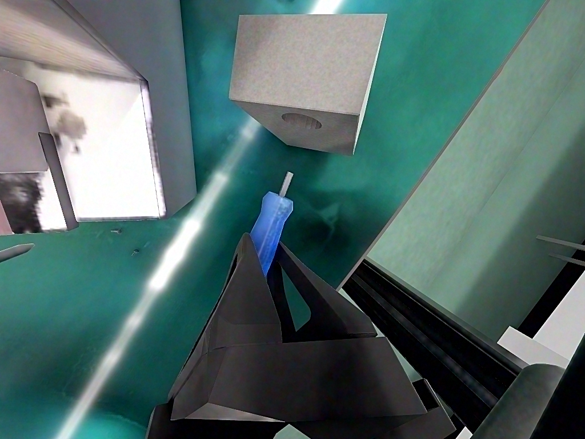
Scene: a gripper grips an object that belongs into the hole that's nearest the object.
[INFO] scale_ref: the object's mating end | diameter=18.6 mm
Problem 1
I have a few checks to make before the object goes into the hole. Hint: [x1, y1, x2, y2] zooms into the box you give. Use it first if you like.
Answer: [190, 90, 410, 310]
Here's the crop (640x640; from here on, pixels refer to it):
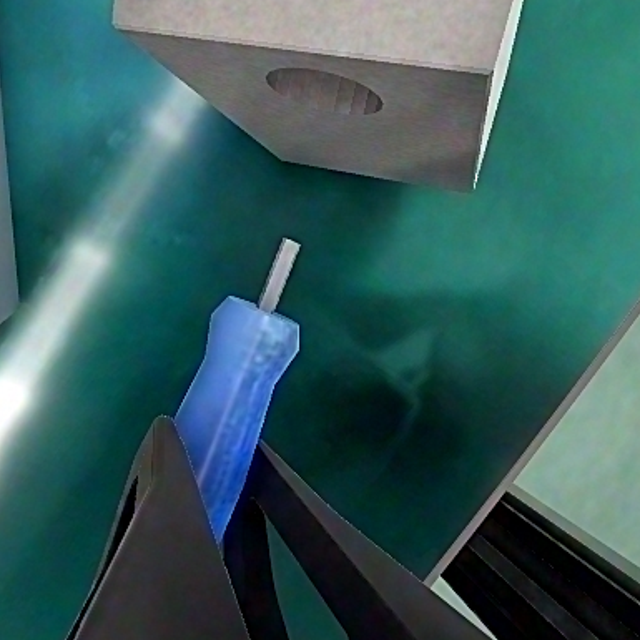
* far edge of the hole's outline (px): (320, 110)
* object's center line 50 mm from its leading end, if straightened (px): (246, 456)
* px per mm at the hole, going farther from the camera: 1.6
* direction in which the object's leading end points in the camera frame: [0.38, -0.91, -0.18]
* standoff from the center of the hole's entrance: 30 mm
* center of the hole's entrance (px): (324, 93)
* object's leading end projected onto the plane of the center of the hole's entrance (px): (323, 94)
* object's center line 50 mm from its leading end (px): (209, 447)
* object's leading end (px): (292, 241)

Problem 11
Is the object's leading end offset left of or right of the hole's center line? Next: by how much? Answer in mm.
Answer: 0 mm

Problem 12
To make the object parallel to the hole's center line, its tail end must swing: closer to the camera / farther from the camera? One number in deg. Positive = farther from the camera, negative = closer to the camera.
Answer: 1
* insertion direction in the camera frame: [0.22, -0.95, -0.21]
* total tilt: 10°
